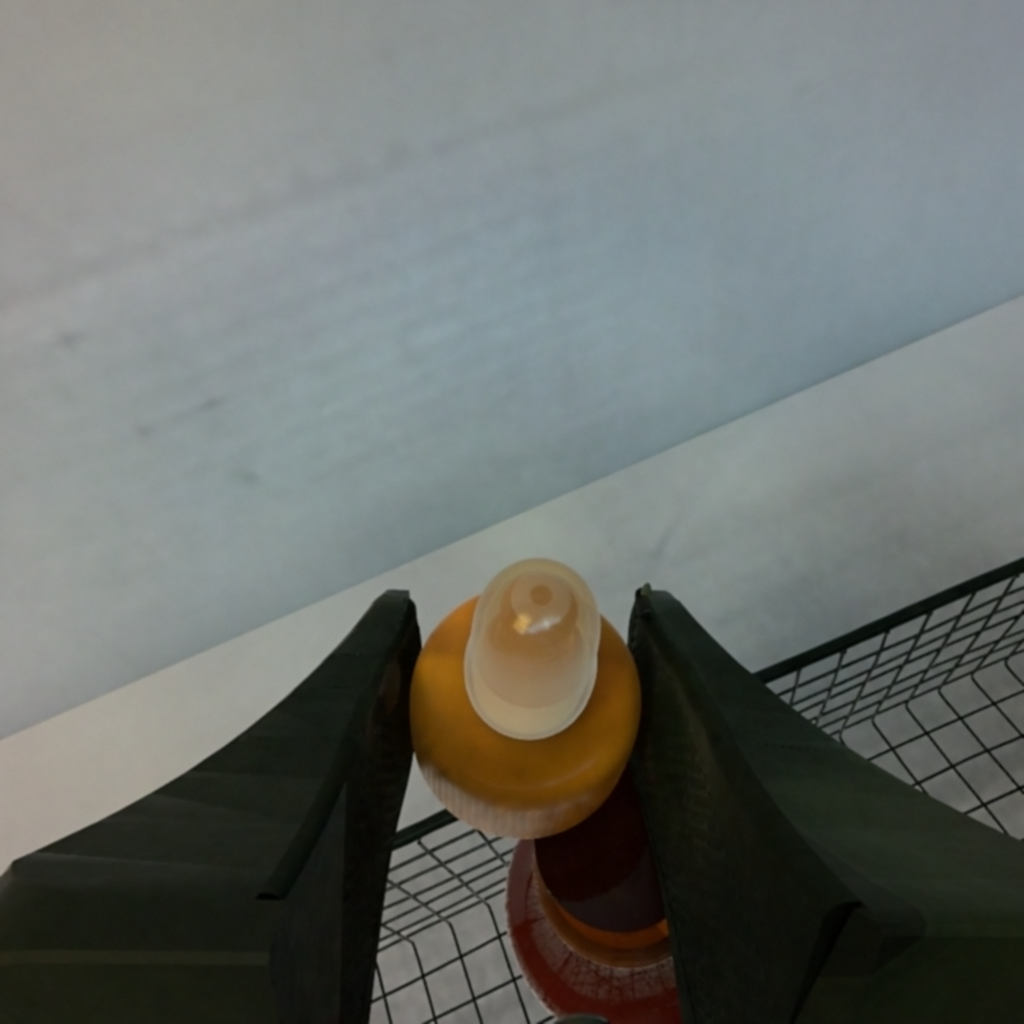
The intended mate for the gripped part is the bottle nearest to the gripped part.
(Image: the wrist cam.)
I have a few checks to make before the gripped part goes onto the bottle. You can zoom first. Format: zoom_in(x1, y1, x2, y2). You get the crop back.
zoom_in(180, 350, 790, 960)
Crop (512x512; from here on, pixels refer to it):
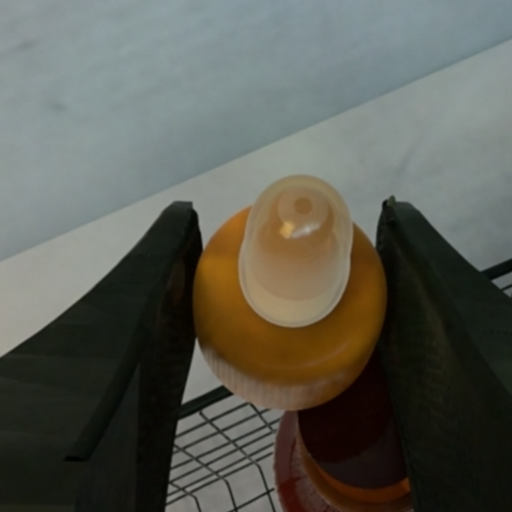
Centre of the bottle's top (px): [365, 410]
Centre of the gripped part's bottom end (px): [286, 312]
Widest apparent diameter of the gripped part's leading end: 183 px
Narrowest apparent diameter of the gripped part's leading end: 181 px
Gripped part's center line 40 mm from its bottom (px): [295, 222]
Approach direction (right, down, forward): [0.18, 0.60, 0.78]
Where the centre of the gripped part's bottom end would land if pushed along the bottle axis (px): [296, 336]

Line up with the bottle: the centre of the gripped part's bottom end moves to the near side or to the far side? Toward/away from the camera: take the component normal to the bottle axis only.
Near side

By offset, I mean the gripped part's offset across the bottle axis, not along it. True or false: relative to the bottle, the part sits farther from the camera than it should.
True

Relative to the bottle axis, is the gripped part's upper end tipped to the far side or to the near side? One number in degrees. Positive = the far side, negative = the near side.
-9

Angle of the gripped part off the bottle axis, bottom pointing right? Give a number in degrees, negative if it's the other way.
-9

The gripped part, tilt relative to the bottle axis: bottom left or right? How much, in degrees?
Left, 9 degrees
